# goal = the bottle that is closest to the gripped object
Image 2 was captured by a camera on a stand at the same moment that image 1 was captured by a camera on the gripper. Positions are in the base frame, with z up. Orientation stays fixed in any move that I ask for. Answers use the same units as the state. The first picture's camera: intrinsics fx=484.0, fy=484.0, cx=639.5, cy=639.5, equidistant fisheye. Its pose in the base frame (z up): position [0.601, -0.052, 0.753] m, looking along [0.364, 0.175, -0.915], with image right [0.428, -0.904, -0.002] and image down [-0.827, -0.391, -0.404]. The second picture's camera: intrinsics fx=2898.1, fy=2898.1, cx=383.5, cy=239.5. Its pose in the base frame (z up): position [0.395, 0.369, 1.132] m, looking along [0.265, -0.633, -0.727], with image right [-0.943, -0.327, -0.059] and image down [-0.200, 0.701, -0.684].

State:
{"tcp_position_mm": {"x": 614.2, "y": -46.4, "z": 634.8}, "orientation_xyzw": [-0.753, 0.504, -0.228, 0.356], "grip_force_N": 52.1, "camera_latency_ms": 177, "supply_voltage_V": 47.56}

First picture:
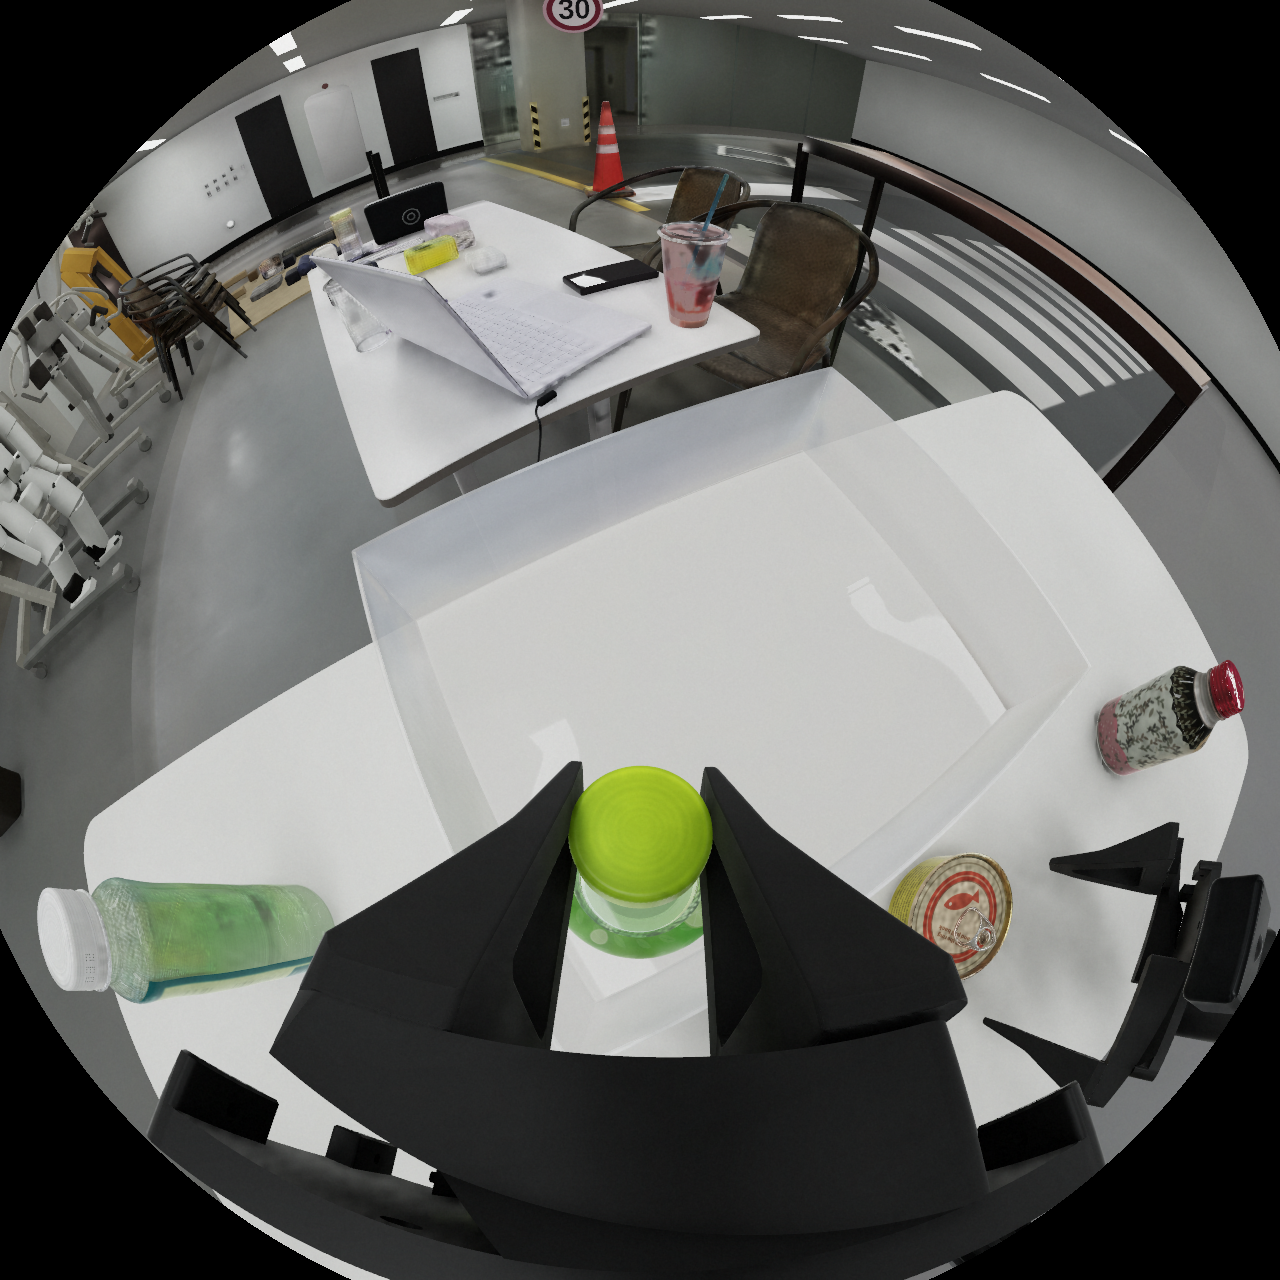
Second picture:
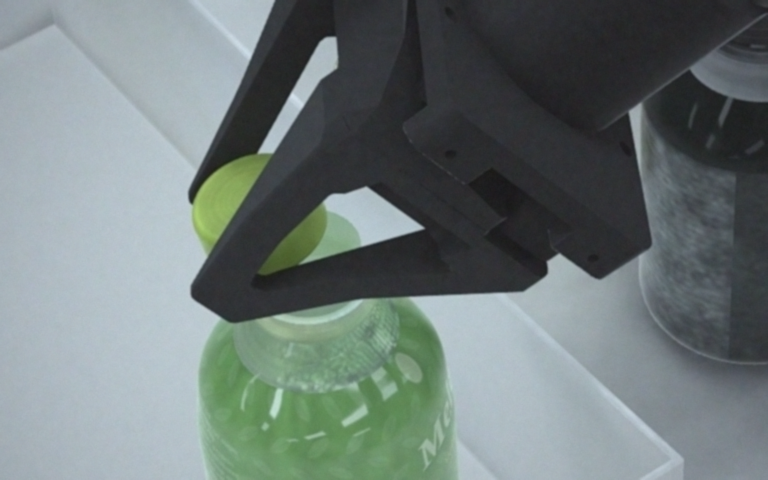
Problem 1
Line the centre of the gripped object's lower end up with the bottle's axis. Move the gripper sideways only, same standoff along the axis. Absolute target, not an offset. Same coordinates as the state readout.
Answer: {"x": 605.8, "y": -50.0, "z": 634.8}
